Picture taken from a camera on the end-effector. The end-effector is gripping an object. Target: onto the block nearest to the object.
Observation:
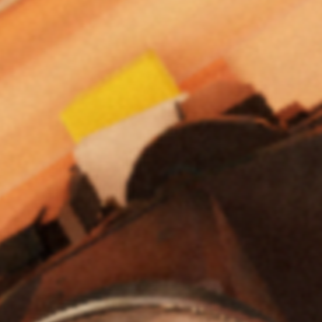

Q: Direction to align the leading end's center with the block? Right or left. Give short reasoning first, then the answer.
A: Leading end at x=157, y=169, block at x=134, y=133
Gap along the axis ≈ 9.6 mm
Pushed straight on, it lands at x=157, y=160
Its miss has a component of 22.9 px right
Scale that way ≈ 3.84 px/mm
Offset = 22.9 / 3.84 = 6.0 mm
So: left

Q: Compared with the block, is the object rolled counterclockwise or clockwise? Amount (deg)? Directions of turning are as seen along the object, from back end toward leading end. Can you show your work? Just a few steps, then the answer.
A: Across its leading end, its midline runs from x=104, y=193 to x=211, y=146
Matched to the block, that would run from x=108, y=200 to x=207, y=138
So it's rolled about 8° clockwise
So: clockwise, 8 degrees

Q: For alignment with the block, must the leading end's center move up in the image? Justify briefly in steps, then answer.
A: Leading end at x=157, y=169, block at x=134, y=133
Gap along the axis ≈ 9.6 mm
Pushed straight on, it lands at x=157, y=160
Its miss has a component of 27.0 px down in the image
Scale that way ≈ 3.9 px/mm
Offset = 27.0 / 3.9 = 6.9 mm
So: yes

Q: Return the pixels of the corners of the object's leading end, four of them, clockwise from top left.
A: x=80, y=138, x=186, y=91, x=237, y=202, x=128, y=249

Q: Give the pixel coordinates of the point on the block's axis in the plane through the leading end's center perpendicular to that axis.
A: x=133, y=140
